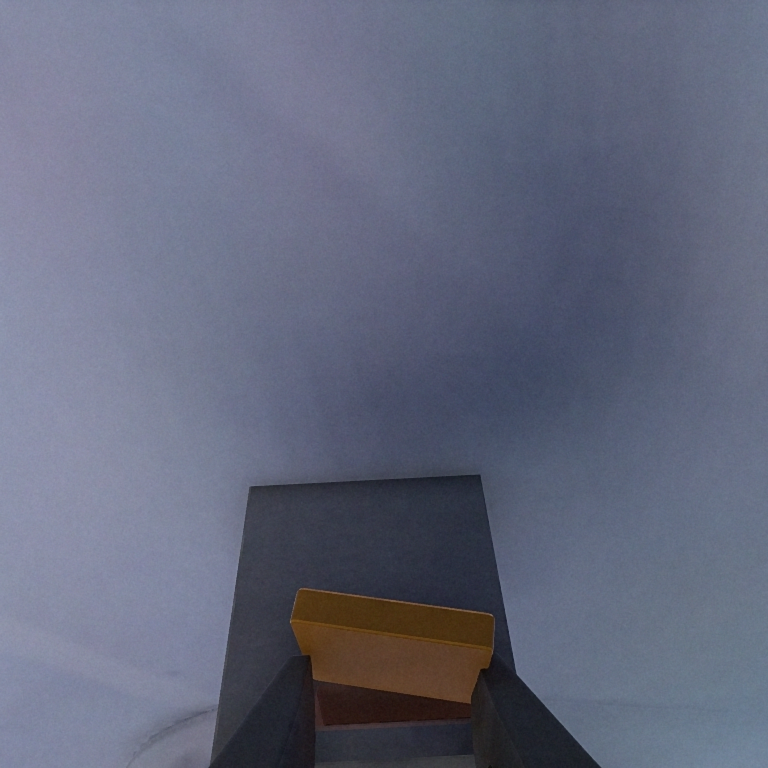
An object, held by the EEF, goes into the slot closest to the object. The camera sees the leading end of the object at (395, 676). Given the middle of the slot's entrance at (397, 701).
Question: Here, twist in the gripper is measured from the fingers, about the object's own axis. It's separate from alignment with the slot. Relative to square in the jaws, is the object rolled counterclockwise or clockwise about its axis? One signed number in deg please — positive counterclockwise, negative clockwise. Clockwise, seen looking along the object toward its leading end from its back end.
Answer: -10

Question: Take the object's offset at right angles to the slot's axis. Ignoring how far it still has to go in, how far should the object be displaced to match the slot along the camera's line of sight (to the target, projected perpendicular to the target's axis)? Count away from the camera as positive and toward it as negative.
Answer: +2.4 mm

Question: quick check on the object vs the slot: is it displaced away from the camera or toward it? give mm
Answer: toward the camera, 2.4 mm

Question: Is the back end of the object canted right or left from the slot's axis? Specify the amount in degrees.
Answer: 0°

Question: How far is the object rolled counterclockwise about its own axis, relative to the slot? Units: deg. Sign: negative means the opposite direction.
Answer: -11

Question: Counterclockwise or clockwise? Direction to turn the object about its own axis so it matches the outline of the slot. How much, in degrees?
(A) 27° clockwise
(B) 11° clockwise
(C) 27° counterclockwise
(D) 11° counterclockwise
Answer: D

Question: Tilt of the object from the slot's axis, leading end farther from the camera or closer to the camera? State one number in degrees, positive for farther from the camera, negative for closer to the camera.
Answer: 11

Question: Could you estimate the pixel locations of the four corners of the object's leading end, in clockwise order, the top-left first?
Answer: (317, 649), (480, 673), (478, 705), (311, 680)

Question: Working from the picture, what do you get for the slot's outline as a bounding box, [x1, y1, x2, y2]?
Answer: [314, 677, 482, 726]

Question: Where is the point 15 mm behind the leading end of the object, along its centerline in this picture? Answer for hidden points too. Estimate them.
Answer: (393, 645)

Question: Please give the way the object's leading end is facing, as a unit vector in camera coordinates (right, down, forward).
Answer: [0.03, 0.62, 0.79]

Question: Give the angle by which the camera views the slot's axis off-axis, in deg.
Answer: 25

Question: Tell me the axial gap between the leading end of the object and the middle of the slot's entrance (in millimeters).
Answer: 13.6

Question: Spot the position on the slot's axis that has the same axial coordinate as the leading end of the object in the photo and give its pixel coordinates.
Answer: (395, 662)

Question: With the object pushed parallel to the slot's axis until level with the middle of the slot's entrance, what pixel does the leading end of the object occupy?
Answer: (398, 715)
